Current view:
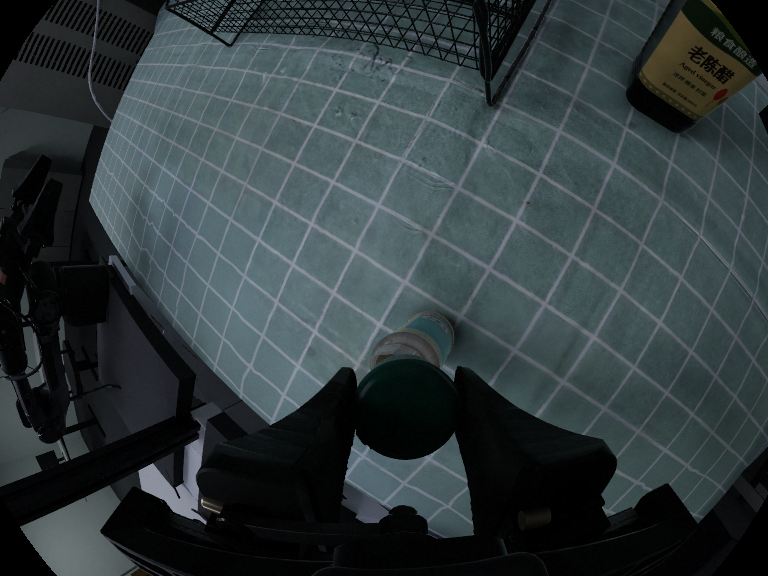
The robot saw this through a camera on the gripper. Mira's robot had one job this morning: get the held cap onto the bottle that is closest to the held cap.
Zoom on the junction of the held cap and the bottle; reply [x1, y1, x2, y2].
[270, 300, 480, 510]
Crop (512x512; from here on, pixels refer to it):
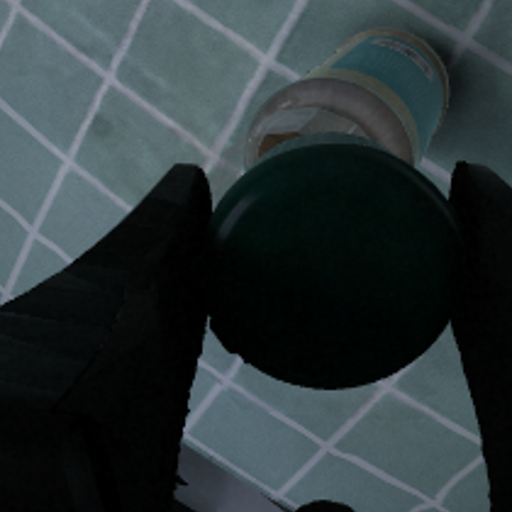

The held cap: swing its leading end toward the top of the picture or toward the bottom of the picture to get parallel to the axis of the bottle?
Up

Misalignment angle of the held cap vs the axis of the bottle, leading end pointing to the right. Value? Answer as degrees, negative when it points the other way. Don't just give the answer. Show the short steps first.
Leading end at (328, 229)
20 mm back along its center line: (329, 274)
If it were straight, that would be at (291, 284)
The difference has a component of 36.1 px to the right
At about 7.03 px/mm, that's 36.1 / 7.03 = 5.1 mm
Its tail end leans asin(5.1 / 20) = 15° that way, so its leading end points to the left
Answer: -15
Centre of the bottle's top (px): (289, 207)
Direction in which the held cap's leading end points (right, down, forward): [0.07, 0.03, 1.00]
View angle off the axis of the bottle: 29°
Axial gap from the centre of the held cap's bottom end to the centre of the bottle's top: 8.1 mm
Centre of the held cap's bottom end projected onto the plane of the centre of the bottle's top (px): (340, 211)
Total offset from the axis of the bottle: 9.4 mm
